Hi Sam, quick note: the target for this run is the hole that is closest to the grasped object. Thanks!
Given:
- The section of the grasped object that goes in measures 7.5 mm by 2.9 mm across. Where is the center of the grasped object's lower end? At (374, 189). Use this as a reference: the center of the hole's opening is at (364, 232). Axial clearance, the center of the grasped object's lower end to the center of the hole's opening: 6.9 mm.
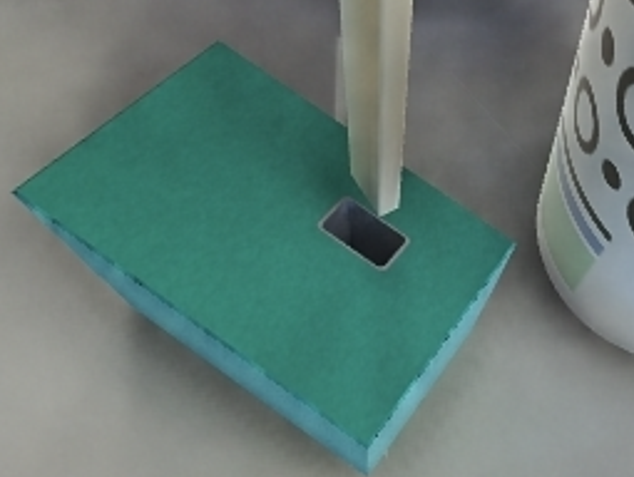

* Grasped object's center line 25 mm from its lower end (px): (375, 50)
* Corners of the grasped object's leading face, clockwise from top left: (349, 171), (370, 162), (400, 206), (379, 216)
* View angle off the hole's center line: 24.1°
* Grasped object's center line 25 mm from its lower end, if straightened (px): (377, 57)
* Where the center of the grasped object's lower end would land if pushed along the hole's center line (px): (374, 213)
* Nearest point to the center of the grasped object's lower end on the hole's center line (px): (364, 209)
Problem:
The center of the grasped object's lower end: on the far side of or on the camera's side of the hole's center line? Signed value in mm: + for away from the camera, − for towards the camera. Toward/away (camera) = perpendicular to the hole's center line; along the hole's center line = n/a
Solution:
2.8
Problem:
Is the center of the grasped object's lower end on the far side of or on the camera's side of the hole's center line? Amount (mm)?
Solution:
Far side, 2.8 mm
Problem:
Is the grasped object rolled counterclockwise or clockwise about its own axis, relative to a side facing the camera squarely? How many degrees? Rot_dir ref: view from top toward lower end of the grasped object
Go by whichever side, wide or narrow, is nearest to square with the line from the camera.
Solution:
Counterclockwise, 29.6°
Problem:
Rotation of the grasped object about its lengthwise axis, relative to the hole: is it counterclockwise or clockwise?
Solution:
Clockwise
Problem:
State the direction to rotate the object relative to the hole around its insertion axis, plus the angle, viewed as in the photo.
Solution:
counterclockwise, 22.4°
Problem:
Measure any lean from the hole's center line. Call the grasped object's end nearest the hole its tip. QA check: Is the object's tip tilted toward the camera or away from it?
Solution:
The tip is tilted 1.9° toward the camera.
